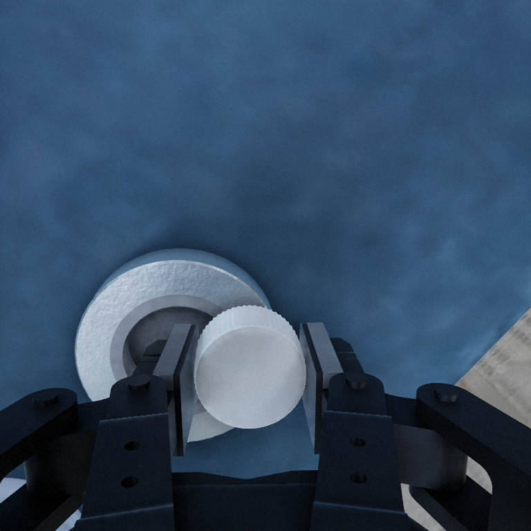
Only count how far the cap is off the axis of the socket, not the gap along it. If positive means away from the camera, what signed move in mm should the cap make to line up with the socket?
+5 mm
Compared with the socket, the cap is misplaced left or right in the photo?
Right
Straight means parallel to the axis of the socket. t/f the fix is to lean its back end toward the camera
false
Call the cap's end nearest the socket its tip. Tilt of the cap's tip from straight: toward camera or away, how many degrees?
Away, 5.6°
